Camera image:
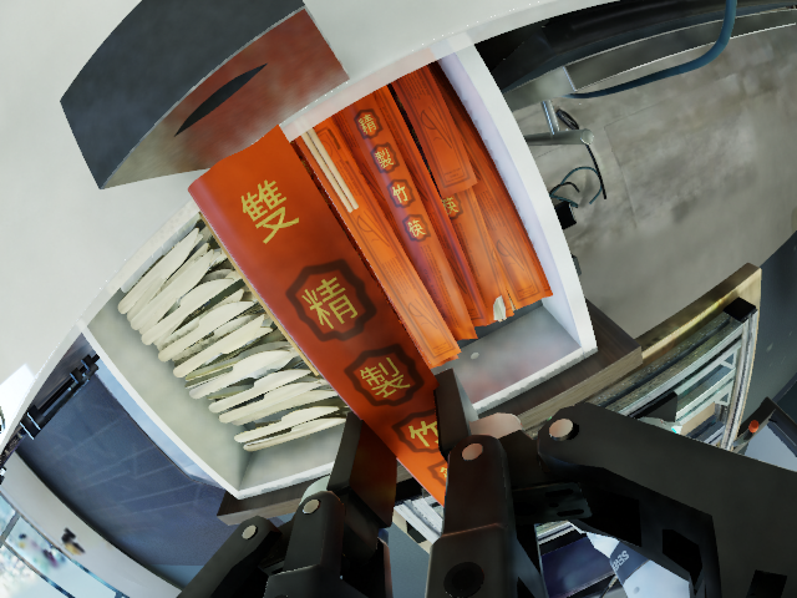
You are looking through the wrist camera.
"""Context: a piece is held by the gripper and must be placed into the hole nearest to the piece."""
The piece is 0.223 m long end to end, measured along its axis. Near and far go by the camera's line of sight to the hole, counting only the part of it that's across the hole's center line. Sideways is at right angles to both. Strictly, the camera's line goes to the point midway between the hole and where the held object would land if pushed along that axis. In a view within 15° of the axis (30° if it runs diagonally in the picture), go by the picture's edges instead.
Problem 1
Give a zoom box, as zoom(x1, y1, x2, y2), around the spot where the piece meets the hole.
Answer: zoom(20, 60, 490, 530)
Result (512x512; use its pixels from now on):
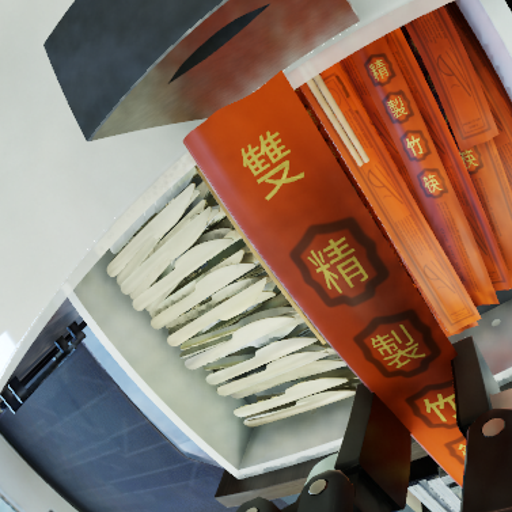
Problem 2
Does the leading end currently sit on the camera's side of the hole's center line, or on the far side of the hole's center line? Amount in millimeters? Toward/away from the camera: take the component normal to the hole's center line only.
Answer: camera's side, 3 mm
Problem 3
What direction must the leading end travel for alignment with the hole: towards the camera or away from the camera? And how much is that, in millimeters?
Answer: away, 3 mm
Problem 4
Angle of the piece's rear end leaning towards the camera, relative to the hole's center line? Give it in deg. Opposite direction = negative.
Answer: -4
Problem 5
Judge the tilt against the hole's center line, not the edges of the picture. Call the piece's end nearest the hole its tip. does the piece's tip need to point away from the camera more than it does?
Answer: yes
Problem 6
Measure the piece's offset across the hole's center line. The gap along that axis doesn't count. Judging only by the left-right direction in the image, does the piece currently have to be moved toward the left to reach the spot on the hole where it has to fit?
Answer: No
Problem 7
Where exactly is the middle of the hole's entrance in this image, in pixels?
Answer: (215, 42)
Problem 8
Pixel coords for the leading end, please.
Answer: (226, 103)
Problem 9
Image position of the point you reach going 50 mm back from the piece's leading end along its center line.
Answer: (349, 290)
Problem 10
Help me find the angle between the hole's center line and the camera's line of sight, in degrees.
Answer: 67°
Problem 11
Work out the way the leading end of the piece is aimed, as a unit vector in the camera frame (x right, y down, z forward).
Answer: [-0.47, -0.78, -0.41]
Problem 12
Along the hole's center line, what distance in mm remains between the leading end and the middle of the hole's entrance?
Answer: 15 mm
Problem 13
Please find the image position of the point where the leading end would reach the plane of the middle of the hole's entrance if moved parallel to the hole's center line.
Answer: (194, 49)
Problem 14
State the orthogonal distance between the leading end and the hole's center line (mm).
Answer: 6 mm
